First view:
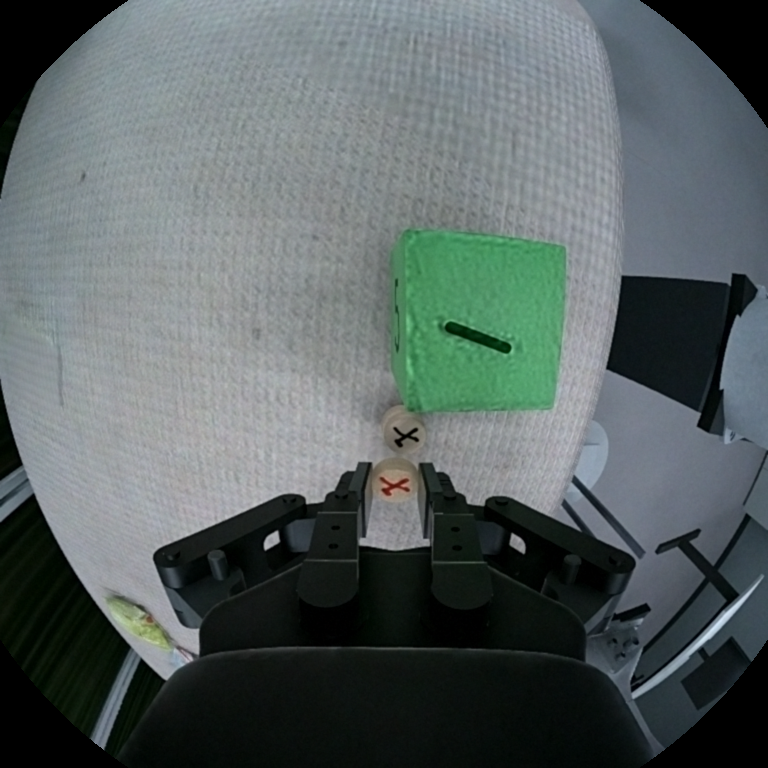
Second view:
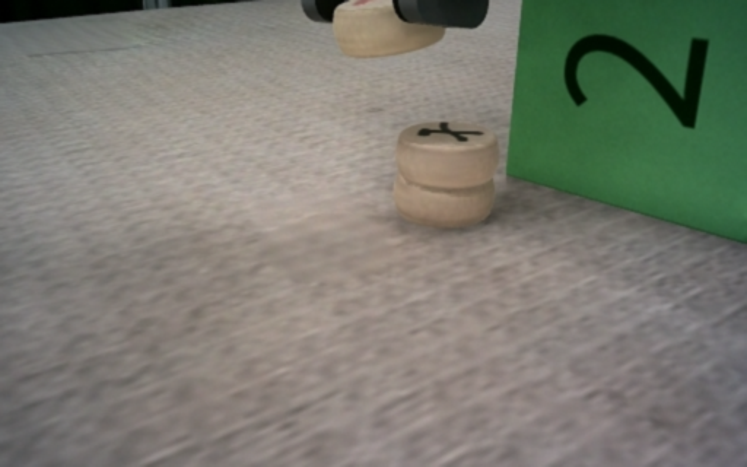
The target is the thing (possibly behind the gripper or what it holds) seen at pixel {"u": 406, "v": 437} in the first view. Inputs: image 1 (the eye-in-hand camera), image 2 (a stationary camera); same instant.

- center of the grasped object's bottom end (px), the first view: [395, 473]
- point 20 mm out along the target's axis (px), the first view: [410, 455]
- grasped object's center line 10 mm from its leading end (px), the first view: [395, 487]
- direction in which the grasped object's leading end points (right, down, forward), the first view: [0.04, -0.42, 0.91]
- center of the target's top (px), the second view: [447, 132]
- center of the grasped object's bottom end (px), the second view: [393, 45]
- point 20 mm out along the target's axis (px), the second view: [450, 46]
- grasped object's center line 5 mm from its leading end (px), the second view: [389, 22]
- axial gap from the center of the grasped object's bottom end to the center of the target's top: 20.8 mm
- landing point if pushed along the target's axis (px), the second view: [393, 135]
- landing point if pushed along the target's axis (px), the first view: [392, 454]

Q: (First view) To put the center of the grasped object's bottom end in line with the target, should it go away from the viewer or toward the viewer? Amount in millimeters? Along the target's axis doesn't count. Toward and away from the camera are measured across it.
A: 9.1 mm toward

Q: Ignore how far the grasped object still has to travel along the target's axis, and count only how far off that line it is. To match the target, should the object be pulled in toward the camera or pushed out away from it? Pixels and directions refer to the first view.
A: Pulled in

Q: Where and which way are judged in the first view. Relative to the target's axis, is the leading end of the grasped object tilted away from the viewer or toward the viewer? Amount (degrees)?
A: 7 degrees toward

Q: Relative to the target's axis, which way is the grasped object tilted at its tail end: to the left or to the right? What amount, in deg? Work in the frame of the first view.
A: 6 degrees left

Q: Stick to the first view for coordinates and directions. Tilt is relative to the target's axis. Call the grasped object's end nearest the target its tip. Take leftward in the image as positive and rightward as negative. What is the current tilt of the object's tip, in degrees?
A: -6°

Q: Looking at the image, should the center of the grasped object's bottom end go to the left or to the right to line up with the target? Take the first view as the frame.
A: right

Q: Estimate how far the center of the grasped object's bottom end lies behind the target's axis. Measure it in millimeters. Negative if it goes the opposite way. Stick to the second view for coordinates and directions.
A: -2.6

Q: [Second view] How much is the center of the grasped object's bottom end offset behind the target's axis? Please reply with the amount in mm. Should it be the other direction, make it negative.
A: -2.6
